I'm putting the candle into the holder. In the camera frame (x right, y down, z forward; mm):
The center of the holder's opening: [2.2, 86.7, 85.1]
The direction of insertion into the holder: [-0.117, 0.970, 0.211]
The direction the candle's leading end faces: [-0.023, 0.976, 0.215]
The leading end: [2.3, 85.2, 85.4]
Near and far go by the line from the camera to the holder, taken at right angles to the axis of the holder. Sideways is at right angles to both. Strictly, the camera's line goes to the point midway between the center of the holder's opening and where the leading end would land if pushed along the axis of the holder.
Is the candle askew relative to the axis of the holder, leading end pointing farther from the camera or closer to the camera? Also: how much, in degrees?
farther, 1.3°
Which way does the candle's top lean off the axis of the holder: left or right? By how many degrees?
left, 5.3°
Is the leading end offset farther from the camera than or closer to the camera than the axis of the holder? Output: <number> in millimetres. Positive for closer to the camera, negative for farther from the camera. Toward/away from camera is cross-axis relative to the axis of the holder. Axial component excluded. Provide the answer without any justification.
-0.6
